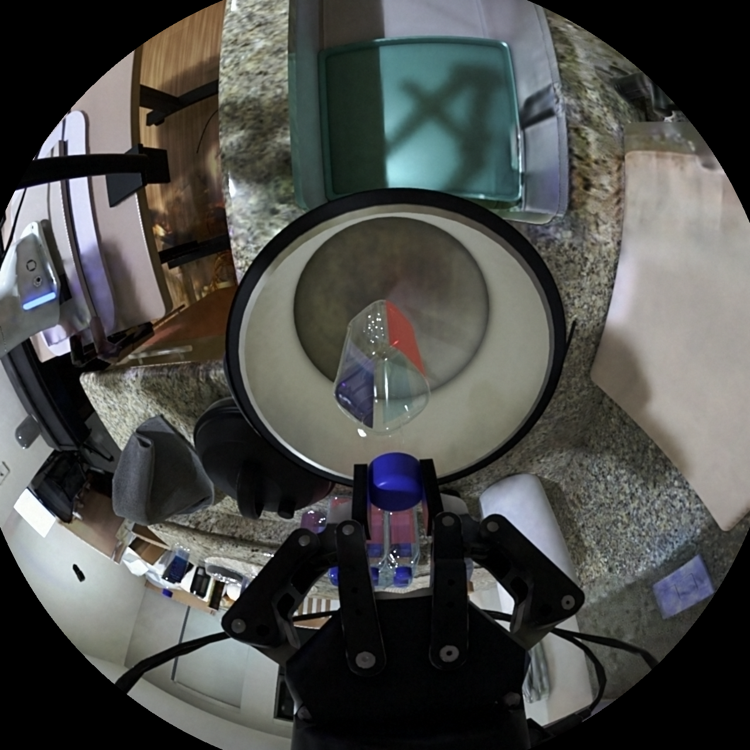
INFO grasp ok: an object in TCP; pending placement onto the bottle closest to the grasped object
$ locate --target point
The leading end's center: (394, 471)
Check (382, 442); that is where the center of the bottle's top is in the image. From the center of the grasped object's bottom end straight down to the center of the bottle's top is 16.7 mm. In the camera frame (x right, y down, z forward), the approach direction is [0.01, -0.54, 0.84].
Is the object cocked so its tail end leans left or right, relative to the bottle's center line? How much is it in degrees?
0 degrees
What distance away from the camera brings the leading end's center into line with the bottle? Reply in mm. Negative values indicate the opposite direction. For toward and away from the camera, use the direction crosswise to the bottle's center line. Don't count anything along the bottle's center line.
-7.5
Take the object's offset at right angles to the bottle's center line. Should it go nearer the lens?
Yes
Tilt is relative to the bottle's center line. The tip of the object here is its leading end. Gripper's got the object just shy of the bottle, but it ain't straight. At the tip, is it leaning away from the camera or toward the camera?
Away
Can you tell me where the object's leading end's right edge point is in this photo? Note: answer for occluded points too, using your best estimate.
(422, 470)
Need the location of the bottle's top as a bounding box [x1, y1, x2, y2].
[361, 426, 404, 456]
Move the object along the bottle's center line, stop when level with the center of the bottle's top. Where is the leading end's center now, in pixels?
(393, 450)
